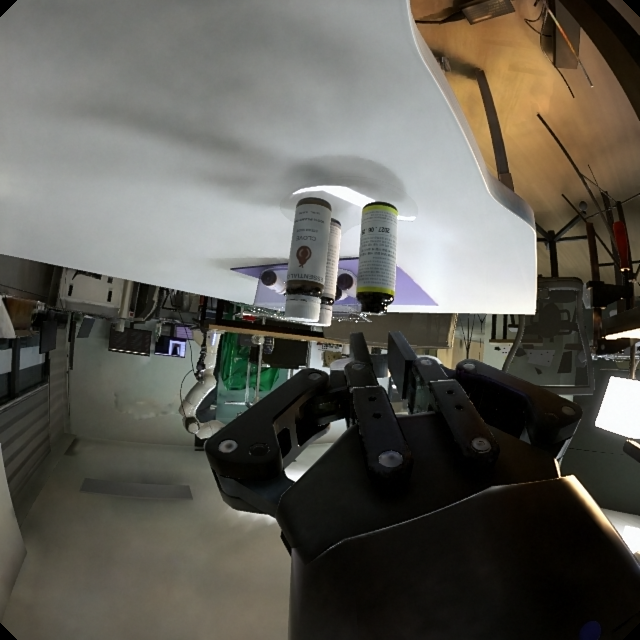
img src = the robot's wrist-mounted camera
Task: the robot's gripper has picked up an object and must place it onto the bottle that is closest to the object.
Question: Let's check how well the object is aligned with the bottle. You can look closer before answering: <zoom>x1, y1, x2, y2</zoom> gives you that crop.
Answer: <zoom>330, 290, 430, 390</zoom>
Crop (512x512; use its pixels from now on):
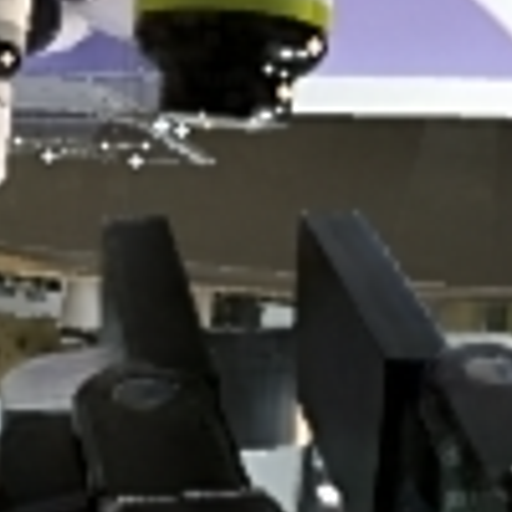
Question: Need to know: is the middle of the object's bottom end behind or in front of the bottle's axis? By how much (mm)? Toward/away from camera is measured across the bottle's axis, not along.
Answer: Hard to tell from this view: probably between 5.0 mm in front and 16.0 mm behind. I'd look again from closer, or from another side.
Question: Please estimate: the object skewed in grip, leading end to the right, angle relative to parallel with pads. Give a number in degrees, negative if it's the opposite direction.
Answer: 1
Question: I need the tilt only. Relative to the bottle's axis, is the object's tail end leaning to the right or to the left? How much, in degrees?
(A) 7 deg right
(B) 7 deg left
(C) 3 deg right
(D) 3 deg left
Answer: A
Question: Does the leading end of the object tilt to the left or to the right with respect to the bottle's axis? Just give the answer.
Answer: Left
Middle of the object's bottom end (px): x=218, y=328
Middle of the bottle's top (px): x=223, y=119
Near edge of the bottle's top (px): x=224, y=110
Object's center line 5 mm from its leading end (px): x=220, y=371
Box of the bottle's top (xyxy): [157, 109, 290, 128]
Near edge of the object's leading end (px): x=219, y=330
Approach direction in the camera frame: [0.10, -0.99, 0.08]
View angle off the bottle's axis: 83 deg
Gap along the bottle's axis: 24.6 mm
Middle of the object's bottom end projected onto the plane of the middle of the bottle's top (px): x=237, y=118
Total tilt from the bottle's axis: 7 deg
